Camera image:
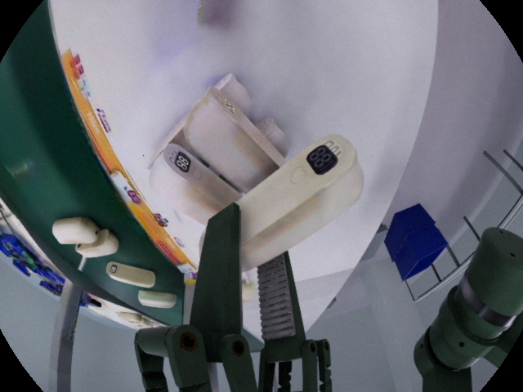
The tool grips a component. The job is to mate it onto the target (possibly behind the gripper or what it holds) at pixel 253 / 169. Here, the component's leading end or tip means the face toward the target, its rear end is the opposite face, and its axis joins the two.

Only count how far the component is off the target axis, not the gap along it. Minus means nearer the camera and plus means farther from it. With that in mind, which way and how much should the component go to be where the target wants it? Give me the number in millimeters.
-11.2 mm
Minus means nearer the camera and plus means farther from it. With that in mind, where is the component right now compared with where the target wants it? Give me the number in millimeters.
+11.2 mm
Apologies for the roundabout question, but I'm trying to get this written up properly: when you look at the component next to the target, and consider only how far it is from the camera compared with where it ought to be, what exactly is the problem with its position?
It's too far from the camera
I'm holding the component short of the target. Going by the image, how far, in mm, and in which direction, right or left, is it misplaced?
8.2 mm, right
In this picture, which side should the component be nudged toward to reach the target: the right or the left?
It should be nudged toward the left.
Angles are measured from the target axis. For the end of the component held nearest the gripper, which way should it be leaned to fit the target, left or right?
left
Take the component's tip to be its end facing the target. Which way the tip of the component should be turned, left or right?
It should be turned to the right.
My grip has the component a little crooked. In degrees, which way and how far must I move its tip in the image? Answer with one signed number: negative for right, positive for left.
-4°
